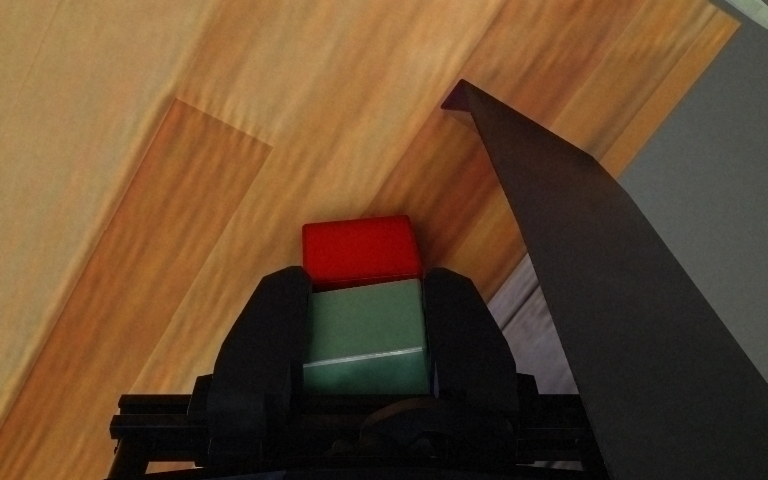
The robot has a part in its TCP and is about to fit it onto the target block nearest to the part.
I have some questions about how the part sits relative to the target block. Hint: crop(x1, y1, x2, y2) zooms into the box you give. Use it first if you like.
crop(260, 240, 480, 460)
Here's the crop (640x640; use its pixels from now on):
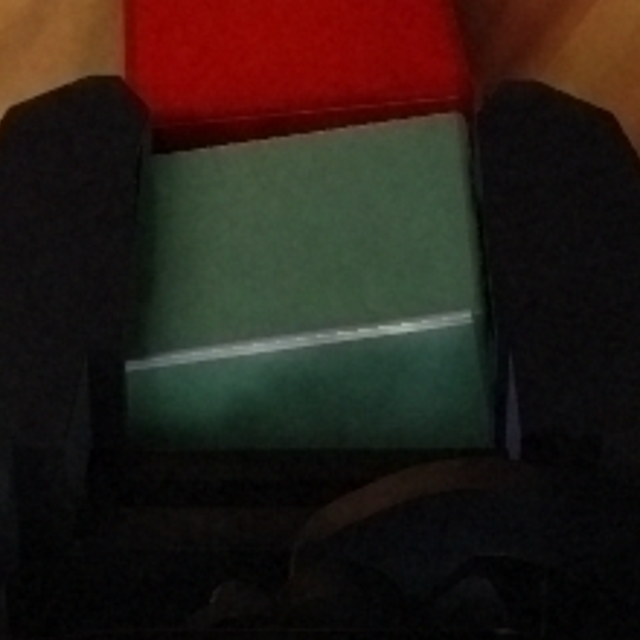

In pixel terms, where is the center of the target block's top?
[311, 243]

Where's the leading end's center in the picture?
[315, 279]

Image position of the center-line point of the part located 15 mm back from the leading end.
[315, 389]

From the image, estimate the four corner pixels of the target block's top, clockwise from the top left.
[124, 121], [475, 87], [484, 357], [156, 390]

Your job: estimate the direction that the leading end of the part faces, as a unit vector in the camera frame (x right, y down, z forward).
[-0.02, -0.48, 0.88]

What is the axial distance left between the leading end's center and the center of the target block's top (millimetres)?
10.6

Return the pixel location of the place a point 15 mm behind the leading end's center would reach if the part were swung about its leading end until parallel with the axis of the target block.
[330, 395]

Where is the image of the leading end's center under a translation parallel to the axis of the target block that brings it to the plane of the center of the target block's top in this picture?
[305, 206]

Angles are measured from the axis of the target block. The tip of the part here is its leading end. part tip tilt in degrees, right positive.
4

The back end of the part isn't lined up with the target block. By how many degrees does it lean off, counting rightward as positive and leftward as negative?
-4°

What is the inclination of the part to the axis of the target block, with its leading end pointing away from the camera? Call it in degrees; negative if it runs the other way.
3

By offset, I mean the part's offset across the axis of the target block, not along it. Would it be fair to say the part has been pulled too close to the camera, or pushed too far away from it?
pulled

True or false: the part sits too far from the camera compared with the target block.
False

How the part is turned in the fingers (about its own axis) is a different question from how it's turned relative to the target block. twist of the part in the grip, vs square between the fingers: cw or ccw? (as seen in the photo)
ccw

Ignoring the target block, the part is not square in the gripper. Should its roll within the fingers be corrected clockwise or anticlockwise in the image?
Clockwise

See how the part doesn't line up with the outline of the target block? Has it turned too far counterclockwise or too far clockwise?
counterclockwise

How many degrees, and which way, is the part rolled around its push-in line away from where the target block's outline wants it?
6° counterclockwise.

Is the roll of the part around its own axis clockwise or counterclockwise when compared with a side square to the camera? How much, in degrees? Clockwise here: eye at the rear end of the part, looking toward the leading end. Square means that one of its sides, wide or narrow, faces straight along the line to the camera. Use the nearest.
10° counterclockwise
